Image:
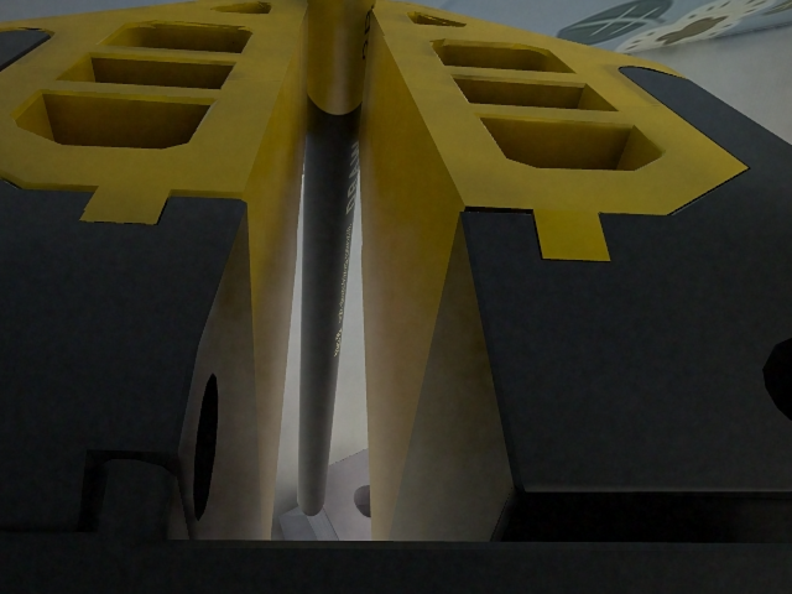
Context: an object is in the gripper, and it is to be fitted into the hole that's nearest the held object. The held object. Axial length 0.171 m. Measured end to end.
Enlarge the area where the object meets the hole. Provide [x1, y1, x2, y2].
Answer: [150, 334, 410, 594]
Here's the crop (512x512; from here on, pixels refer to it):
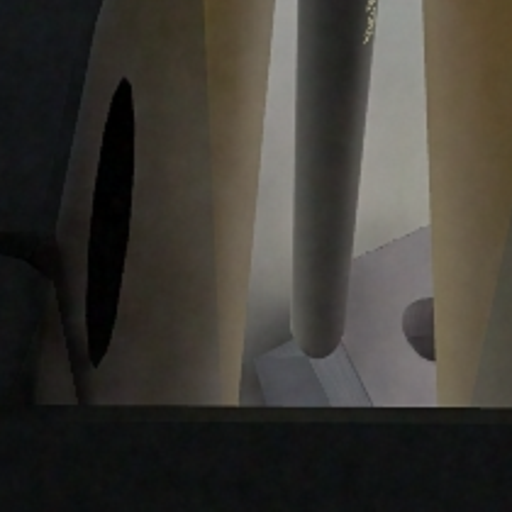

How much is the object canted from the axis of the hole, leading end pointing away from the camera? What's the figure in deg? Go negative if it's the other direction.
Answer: 0

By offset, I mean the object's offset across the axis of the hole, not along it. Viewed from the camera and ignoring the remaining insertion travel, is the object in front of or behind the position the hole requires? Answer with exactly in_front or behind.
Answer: in_front

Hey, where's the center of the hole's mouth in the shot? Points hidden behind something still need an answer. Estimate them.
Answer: [435, 327]

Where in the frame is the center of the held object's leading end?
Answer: [318, 331]

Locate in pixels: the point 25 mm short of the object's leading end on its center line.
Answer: [322, 264]

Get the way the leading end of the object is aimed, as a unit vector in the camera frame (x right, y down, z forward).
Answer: [-0.10, 0.53, 0.84]

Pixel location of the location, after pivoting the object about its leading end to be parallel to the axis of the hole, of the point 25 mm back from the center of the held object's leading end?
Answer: [320, 264]

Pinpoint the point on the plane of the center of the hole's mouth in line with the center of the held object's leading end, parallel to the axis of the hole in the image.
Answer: [317, 350]

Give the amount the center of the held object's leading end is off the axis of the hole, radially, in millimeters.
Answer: 16.7 mm
